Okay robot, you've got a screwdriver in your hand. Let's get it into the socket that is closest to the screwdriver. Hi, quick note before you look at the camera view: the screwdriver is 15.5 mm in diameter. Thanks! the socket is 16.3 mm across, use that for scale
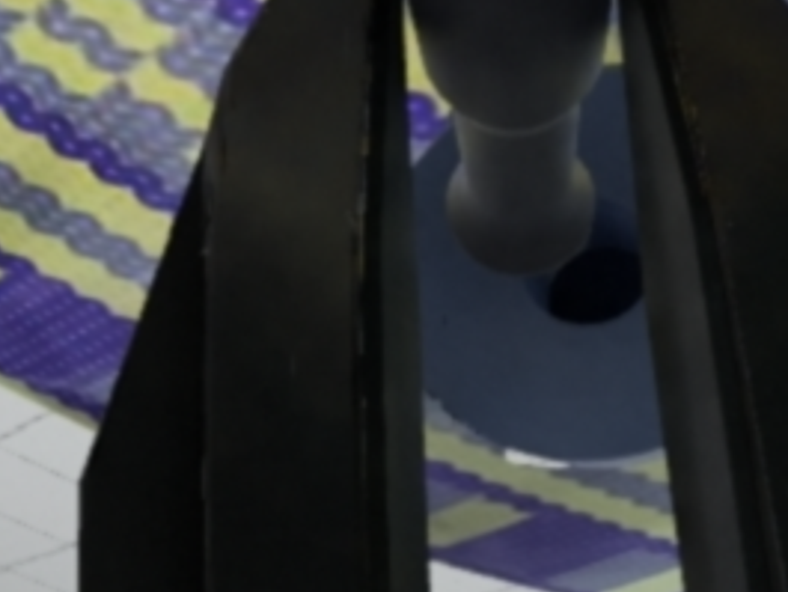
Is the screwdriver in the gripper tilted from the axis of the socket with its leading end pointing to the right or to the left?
left
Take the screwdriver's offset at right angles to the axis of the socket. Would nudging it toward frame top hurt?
Yes
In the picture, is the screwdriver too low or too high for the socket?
It's too high in the picture.
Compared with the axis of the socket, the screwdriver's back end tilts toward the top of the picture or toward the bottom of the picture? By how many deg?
2 degrees up
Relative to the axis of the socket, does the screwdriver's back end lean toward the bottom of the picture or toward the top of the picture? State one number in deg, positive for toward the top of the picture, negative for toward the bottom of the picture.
2
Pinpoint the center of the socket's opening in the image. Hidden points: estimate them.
(587, 260)
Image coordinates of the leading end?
(521, 209)
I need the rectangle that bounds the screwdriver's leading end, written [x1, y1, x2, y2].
[448, 143, 594, 278]
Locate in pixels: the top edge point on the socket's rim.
(585, 197)
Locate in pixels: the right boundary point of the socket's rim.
(655, 256)
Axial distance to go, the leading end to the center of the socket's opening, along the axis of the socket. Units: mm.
Can't tell exactly from nearly end-on: probably 6 to 23 mm. A look from the side would settle it.
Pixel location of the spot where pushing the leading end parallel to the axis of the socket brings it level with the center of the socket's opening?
(543, 246)
